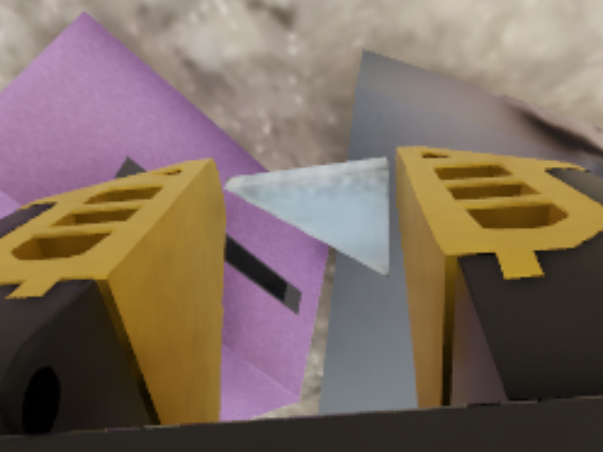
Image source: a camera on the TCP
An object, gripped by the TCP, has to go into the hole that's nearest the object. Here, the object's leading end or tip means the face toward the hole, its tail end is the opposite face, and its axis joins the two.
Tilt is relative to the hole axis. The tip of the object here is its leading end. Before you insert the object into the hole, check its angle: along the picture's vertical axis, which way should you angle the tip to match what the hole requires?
Up
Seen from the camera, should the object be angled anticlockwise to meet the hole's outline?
No
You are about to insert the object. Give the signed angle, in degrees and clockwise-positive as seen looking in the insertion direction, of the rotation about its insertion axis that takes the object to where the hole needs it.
+7°
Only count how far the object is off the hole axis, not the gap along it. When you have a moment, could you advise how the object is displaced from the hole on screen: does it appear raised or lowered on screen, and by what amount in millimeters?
Lowered, 9 mm
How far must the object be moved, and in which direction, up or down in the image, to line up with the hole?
9 mm up
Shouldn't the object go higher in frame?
Yes
